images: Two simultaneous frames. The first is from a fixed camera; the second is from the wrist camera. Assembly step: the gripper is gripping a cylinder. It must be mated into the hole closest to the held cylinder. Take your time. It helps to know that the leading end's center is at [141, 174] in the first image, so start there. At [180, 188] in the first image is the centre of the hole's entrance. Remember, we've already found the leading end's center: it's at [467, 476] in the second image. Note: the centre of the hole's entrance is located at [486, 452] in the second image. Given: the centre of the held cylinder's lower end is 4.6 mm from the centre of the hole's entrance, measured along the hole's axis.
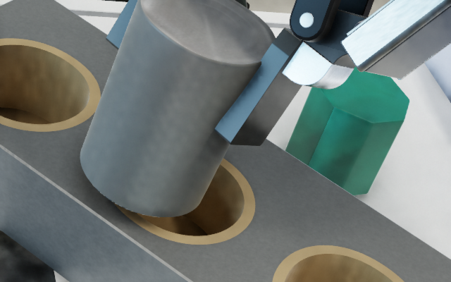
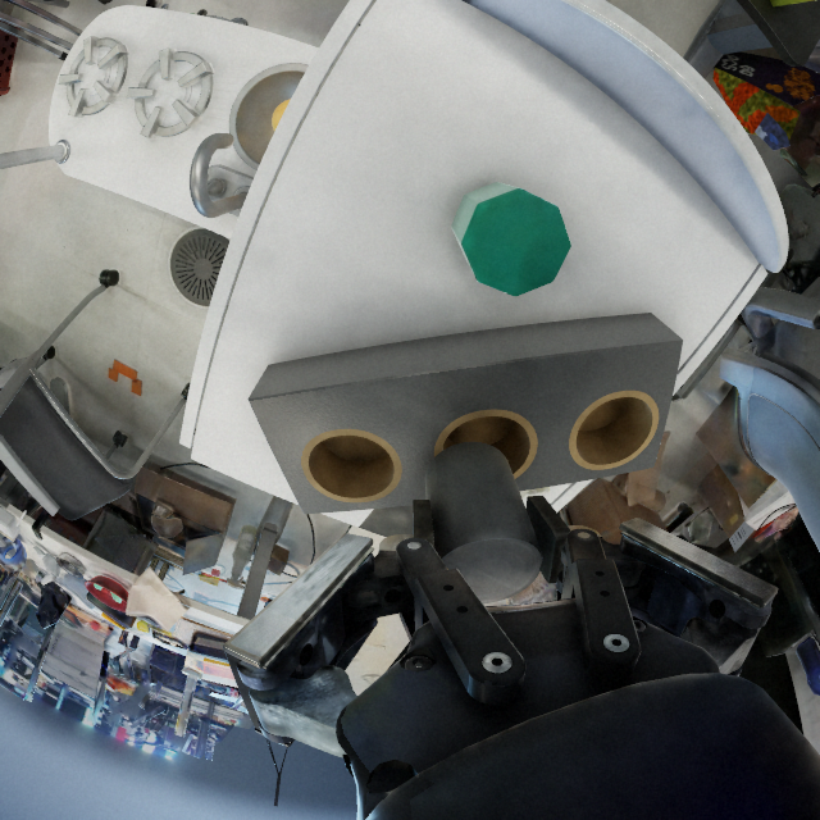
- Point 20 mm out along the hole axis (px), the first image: [196, 144]
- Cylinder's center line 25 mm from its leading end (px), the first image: [167, 115]
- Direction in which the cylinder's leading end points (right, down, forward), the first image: [-0.37, 0.76, 0.53]
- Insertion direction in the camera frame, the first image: [-0.28, 0.75, 0.60]
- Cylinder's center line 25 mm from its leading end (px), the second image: [474, 510]
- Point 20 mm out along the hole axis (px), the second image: [492, 481]
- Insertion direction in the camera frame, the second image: [0.01, -0.58, 0.82]
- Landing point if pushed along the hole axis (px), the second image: [466, 470]
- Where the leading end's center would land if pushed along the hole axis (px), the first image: [138, 184]
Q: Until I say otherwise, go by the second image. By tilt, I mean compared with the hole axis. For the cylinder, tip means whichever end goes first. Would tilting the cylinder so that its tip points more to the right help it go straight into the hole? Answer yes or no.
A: yes
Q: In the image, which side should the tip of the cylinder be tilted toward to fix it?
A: Right
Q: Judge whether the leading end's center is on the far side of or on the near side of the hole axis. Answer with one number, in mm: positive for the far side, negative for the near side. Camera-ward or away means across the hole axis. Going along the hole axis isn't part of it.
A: +9.4
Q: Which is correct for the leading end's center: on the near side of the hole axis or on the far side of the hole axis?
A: Far side
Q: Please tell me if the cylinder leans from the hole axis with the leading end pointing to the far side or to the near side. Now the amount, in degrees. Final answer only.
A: Far side, 6°
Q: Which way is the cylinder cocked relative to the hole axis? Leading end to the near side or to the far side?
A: Far side
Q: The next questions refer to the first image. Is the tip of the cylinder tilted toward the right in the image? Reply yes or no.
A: no
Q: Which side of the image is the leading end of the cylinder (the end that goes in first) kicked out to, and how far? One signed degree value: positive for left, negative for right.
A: 5°
